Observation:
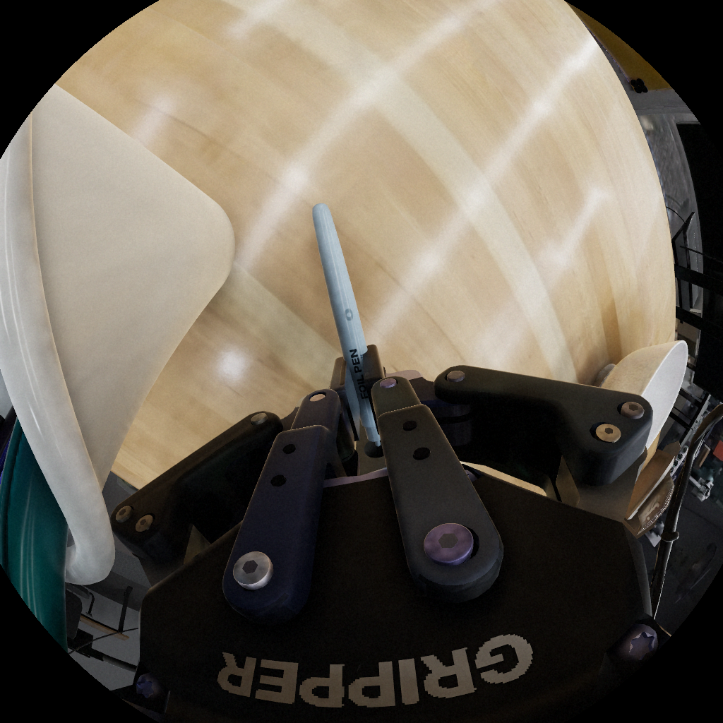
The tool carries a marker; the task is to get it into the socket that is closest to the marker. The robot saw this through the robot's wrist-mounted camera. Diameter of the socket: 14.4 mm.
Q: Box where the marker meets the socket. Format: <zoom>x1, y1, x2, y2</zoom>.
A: <zoom>320, 390, 420, 490</zoom>
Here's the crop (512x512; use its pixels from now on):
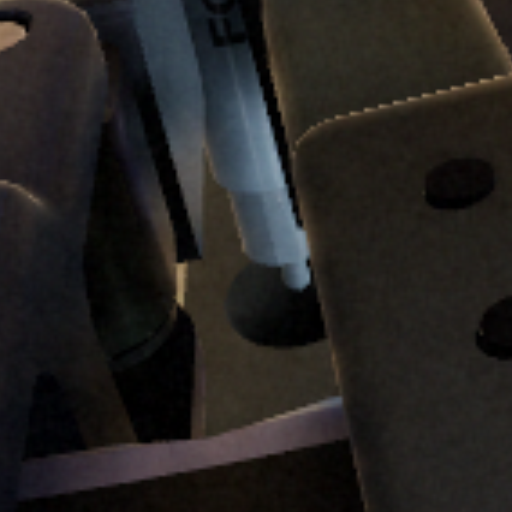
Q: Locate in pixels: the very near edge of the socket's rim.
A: [309, 344]
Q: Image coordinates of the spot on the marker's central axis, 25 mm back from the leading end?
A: [243, 63]
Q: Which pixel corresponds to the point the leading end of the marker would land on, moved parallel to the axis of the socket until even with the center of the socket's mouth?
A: [307, 317]
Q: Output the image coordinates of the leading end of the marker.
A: [299, 287]
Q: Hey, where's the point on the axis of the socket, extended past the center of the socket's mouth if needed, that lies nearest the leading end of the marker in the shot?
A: [287, 264]
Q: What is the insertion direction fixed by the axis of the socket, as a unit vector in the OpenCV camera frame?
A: [0.22, 0.86, 0.46]
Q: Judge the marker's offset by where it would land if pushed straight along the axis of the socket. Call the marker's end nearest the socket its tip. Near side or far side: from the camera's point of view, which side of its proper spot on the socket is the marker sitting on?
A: Near side
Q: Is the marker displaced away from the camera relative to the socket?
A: No
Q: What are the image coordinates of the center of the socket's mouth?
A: [295, 294]
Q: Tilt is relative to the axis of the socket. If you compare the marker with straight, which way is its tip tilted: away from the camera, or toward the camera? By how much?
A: Toward the camera, 8 degrees
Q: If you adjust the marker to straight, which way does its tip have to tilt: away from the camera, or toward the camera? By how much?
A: Away from the camera, 8 degrees
